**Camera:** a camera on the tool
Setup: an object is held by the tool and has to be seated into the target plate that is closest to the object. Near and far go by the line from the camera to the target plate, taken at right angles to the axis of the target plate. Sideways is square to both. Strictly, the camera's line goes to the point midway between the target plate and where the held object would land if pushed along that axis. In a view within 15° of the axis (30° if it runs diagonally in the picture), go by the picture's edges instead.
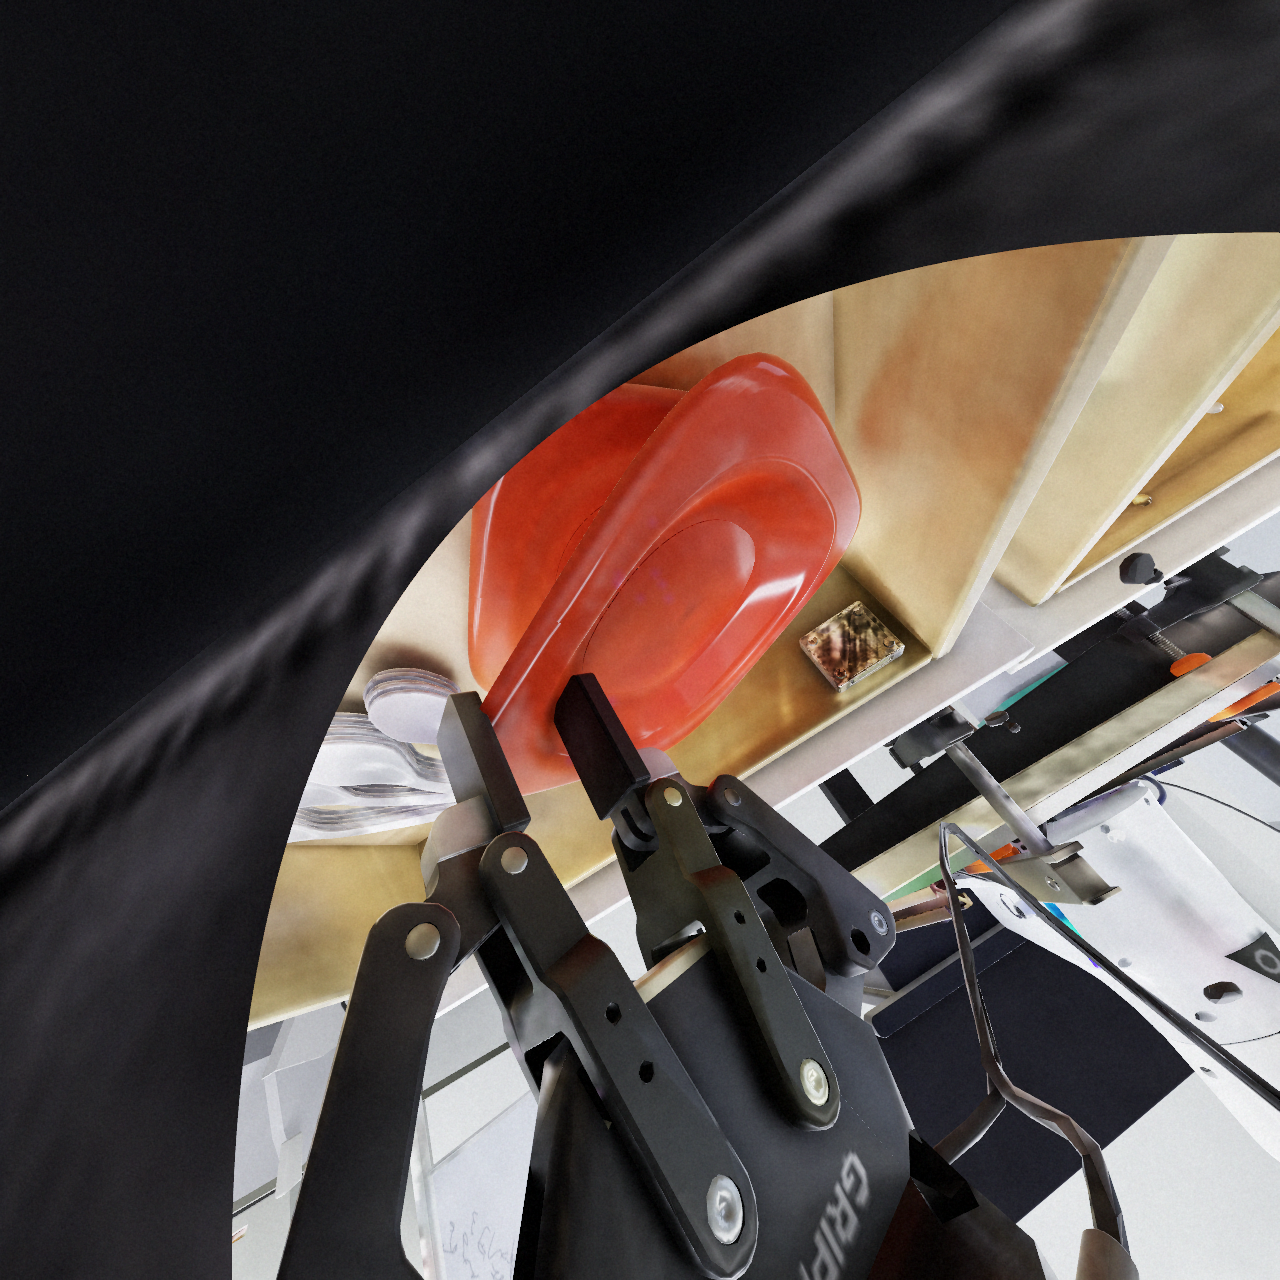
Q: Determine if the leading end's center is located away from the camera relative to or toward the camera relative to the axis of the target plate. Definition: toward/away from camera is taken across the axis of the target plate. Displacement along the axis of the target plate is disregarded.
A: toward

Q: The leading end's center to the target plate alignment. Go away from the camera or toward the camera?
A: away

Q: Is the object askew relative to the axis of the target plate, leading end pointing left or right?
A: left

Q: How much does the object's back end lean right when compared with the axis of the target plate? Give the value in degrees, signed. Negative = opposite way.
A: 11

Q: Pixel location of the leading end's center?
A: (674, 614)

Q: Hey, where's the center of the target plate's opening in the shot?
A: (652, 582)

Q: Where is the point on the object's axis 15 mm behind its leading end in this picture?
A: (701, 640)

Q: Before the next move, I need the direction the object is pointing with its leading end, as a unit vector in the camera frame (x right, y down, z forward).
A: [-0.61, -0.64, 0.46]

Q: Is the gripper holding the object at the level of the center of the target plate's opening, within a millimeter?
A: no

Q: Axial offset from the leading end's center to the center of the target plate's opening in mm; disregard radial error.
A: 35 mm

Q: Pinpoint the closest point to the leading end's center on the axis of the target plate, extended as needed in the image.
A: (689, 637)

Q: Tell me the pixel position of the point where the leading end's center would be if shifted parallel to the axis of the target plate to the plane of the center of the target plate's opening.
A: (634, 556)

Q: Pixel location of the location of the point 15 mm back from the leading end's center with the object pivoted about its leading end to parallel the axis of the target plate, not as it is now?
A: (693, 644)

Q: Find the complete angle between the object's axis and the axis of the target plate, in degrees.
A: 12°
